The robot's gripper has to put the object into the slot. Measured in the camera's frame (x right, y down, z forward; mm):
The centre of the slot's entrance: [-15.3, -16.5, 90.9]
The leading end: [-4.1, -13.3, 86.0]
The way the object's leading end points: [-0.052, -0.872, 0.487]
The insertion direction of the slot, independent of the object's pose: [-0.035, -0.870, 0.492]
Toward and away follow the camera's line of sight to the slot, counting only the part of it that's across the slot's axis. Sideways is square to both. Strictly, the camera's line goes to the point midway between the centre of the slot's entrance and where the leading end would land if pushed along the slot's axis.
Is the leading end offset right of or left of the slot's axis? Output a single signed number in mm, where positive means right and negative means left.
10.6
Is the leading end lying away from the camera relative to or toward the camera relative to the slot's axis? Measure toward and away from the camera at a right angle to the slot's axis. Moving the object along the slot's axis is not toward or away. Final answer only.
toward
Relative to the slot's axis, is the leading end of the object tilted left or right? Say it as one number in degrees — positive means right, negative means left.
-1
